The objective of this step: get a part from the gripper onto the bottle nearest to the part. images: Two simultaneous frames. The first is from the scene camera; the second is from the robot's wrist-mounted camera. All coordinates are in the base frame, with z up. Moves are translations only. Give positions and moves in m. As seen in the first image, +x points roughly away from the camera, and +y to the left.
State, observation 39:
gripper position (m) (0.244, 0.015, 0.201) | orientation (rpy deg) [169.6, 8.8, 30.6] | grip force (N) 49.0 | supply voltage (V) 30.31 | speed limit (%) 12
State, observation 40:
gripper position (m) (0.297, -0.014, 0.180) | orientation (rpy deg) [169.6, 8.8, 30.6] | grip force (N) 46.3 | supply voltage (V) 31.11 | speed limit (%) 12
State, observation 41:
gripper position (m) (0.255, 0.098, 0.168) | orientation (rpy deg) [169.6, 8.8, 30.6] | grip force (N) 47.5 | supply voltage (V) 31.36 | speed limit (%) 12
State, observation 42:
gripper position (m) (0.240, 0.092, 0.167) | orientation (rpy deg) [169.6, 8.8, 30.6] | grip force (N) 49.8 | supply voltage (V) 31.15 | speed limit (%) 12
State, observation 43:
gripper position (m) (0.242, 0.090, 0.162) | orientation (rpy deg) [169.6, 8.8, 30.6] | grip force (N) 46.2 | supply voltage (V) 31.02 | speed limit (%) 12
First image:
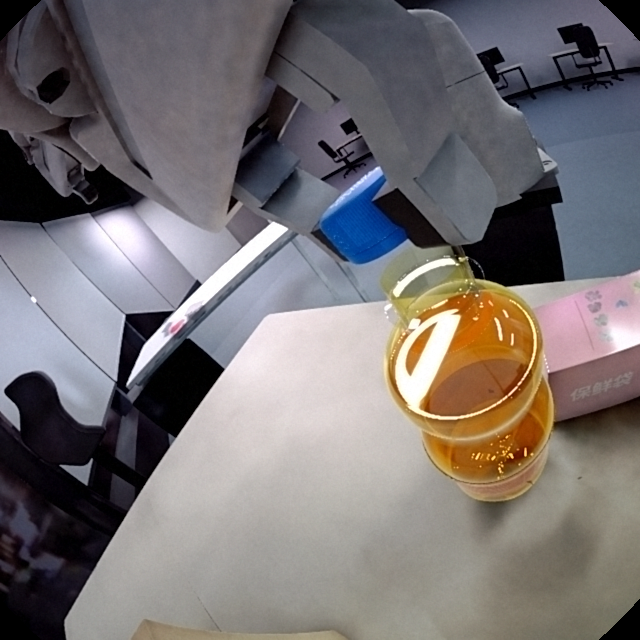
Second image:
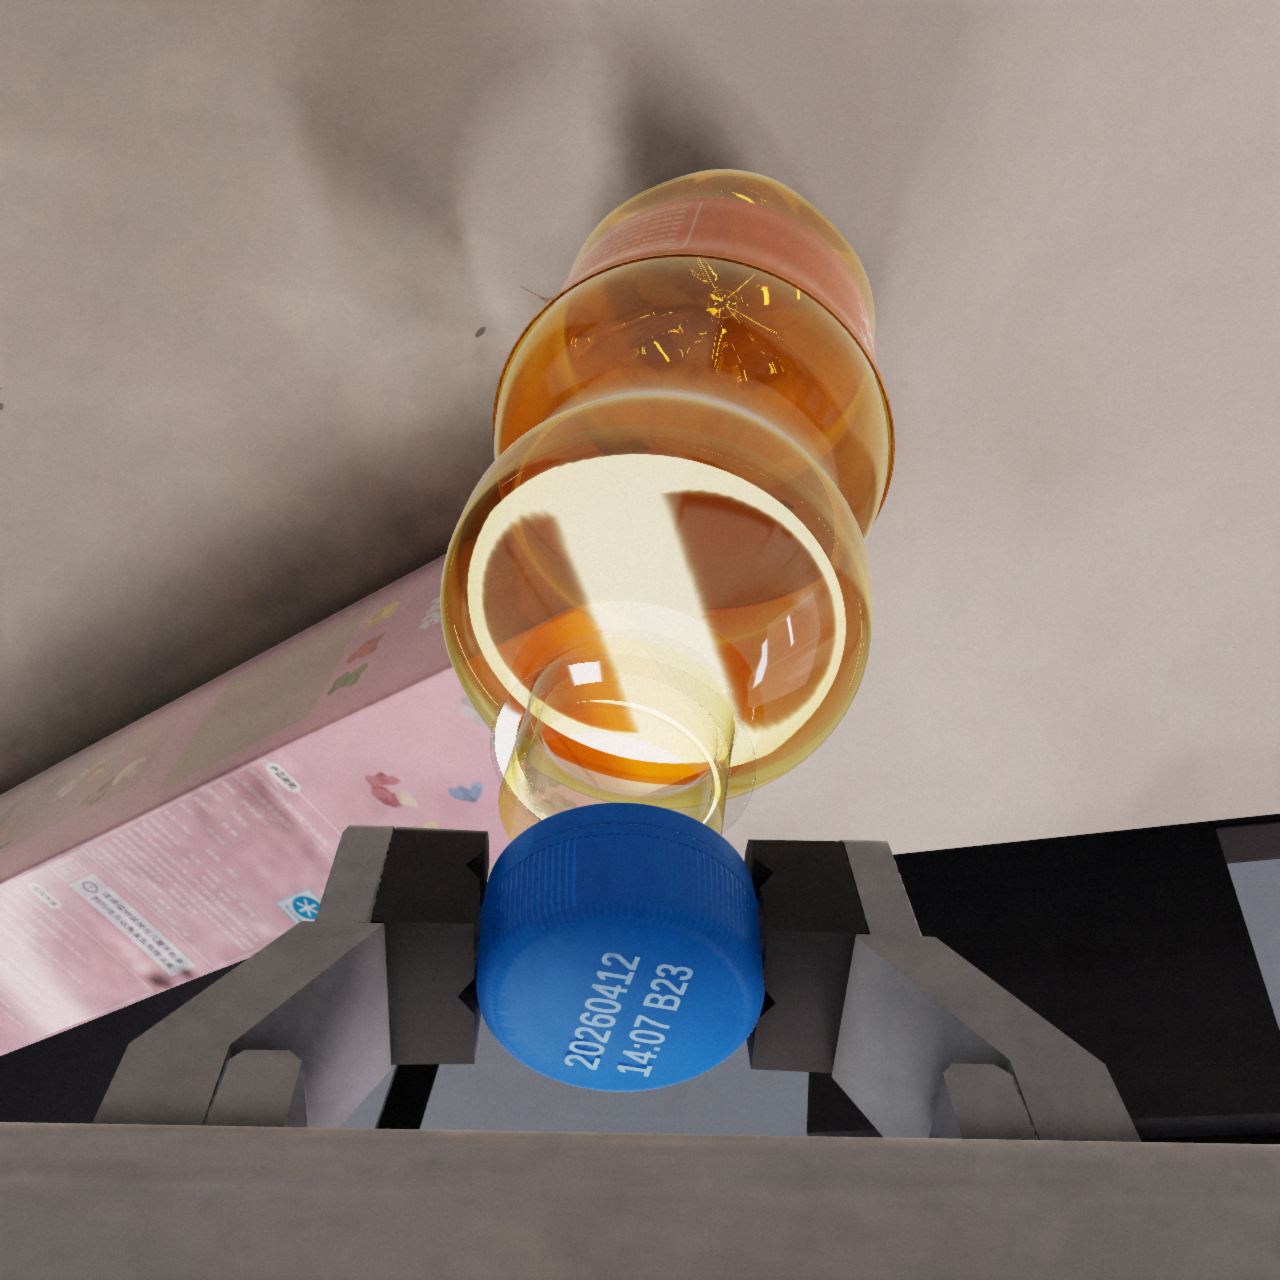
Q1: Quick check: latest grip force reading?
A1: 46.2 N

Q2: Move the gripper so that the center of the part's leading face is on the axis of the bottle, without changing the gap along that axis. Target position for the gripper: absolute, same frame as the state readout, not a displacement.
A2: (0.240, 0.088, 0.162)
